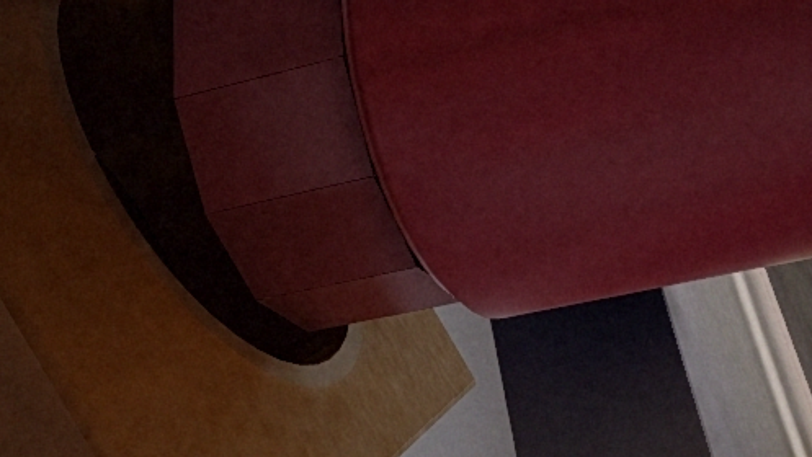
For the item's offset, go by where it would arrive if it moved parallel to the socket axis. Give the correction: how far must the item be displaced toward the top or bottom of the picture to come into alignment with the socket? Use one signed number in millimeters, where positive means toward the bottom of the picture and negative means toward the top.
-1 mm
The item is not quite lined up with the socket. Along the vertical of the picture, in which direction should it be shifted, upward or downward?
Upward
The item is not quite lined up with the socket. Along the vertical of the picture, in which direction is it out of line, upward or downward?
Downward
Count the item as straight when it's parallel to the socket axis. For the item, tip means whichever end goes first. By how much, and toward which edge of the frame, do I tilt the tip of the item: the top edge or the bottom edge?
17° toward the bottom edge
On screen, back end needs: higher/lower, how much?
Higher, 17°
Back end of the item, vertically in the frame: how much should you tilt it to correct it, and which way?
17°, up
